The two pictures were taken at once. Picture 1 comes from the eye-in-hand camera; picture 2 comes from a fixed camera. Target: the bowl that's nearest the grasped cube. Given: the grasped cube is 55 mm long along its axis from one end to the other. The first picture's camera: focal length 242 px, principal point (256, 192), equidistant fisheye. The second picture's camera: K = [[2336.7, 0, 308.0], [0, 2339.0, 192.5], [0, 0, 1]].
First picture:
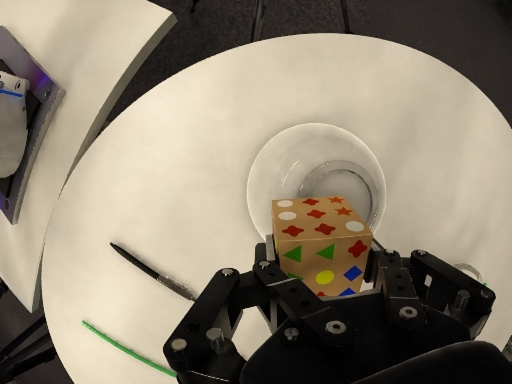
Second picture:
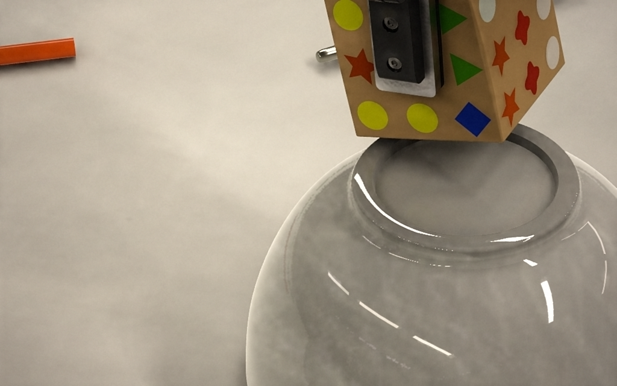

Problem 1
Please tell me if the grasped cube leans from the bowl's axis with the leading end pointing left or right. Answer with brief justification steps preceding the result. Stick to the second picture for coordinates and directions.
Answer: Leading end at (462, 101)
30 mm back along its center line: (443, 21)
If it were straight, that would be at (464, 25)
The difference has a component of 20.4 px left
At about 3.08 px/mm, that's 20.4 / 3.08 = 6.6 mm
Its rear end leans asin(6.6 / 30) = 13° that way, so its leading end points right
=> right

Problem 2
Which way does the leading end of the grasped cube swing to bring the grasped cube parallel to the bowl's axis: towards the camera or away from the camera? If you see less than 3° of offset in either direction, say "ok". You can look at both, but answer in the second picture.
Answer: away

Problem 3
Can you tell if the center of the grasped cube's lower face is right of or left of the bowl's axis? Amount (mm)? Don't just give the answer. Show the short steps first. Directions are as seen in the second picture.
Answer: Leading end at (462, 101), bowl at (464, 186)
Gap along the axis ≈ 10.4 mm
Pushed straight on, it lands at (462, 127)
Its miss has a component of 3.5 px left
Scale that way ≈ 3.05 px/mm
Offset = 3.5 / 3.05 = 1.1 mm
=> 1.1 mm left

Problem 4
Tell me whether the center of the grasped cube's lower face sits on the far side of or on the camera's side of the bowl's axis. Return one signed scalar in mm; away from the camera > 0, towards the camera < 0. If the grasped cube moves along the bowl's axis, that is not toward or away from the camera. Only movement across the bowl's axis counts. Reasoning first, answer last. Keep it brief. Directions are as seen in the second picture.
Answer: The second picture: leading end at (462, 101), bowl at (464, 186)
The first picture: leading end at (307, 229), bowl at (339, 205)
Let g be the gap along the axis, d the offset away from the second picture's camera, and s the offset to the right in the second picture
s ≈ -1.2 mm
In the second picture it looks 27.9 mm out along the axis: 0.8 g + 0.6 d = 27.9
In the first picture it looks -12.8 mm out along the axis: 0.39 g - 0.54 d - 0.74 s = -12.8
Solving: g = 10.3 mm, d = 32.8 mm
=> 32.8

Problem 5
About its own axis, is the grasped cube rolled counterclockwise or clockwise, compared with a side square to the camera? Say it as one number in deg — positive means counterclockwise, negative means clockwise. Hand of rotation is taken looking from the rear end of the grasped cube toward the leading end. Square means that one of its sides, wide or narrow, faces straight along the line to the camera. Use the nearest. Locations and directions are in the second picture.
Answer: -30
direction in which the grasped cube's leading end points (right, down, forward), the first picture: [0.00, -0.38, 0.93]
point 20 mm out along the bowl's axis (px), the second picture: (465, 135)
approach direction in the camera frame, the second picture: [0.03, 0.80, 0.60]
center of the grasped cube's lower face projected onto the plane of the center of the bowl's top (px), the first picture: (304, 225)

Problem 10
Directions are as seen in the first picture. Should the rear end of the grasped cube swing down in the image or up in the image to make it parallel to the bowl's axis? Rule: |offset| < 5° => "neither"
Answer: up
